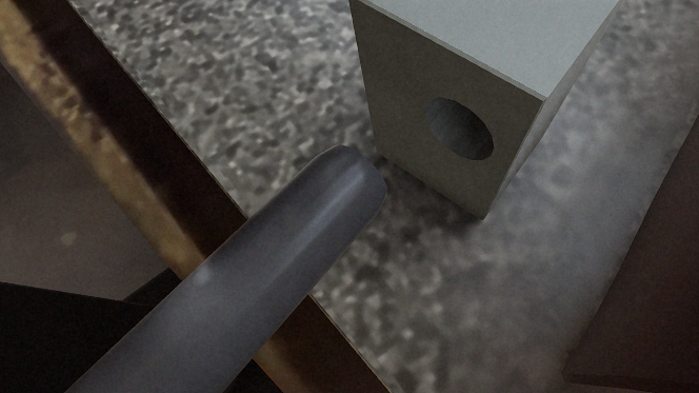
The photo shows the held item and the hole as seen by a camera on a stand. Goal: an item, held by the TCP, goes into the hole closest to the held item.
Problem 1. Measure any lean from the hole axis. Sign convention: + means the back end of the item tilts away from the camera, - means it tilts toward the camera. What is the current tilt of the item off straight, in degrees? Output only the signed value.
-7.5
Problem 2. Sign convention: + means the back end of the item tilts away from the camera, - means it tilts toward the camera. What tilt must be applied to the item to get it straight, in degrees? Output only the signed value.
+7.5
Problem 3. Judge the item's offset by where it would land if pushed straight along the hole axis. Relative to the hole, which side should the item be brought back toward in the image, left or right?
Right
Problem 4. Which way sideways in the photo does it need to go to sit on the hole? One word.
right
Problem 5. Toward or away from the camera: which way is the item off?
Toward the camera
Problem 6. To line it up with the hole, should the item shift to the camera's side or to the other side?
the other side
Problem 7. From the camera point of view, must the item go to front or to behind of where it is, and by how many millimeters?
To behind, 0.9 mm
